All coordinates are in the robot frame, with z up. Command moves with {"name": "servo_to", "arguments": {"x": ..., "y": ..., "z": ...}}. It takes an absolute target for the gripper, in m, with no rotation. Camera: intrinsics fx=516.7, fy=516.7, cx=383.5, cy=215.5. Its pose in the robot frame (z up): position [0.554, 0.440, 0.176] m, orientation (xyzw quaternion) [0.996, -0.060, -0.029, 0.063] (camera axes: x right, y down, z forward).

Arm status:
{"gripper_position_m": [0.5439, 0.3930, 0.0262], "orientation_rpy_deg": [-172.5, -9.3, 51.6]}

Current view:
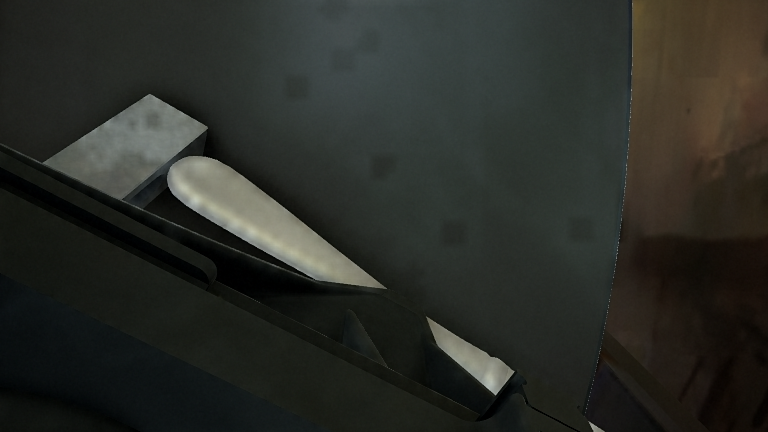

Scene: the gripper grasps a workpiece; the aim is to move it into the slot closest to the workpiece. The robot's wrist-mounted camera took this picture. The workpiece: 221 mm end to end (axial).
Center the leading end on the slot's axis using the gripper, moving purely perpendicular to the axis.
{"name": "servo_to", "arguments": {"x": 0.5373, "y": 0.3842, "z": 0.0360}}
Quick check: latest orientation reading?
[-172.5, -9.3, 51.6]
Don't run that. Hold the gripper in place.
{"name": "servo_to", "arguments": {"x": 0.5439, "y": 0.3930, "z": 0.0262}}
